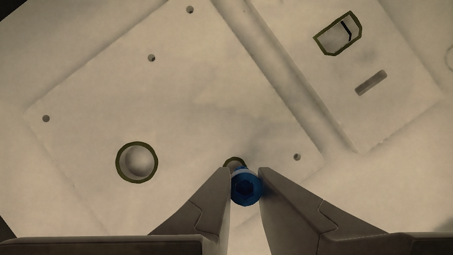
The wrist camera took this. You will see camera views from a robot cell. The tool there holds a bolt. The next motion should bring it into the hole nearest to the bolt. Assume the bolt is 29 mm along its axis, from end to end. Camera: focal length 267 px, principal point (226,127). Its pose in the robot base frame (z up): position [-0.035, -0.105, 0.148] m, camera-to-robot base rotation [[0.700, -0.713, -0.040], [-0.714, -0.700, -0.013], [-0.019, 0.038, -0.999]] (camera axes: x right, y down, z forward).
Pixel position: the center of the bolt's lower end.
(242,174)
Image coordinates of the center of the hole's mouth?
(234,169)
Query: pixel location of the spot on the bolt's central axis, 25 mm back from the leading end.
(244,187)
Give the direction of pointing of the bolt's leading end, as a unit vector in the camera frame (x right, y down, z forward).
[0.02, -0.02, 1.00]
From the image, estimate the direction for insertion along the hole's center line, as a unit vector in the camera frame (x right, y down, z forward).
[0.02, -0.04, 1.00]
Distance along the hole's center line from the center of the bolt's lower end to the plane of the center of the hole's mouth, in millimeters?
Unclear when looking along the axis: probably 1 to 15 mm. A side view would help.
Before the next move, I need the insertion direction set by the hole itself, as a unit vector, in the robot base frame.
[0.00, 0.00, -1.00]
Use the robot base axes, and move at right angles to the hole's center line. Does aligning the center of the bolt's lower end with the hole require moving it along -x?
Yes
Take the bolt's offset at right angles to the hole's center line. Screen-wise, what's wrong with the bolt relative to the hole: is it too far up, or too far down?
It's too far down on the screen.
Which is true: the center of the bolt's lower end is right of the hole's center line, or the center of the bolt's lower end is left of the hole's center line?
Right
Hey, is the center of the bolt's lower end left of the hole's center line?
No
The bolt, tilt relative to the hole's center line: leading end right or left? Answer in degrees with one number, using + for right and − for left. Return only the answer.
0.0
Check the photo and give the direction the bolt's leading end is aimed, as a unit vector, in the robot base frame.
[-0.01, -0.01, -1.00]
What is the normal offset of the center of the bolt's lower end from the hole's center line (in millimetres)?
3.6 mm
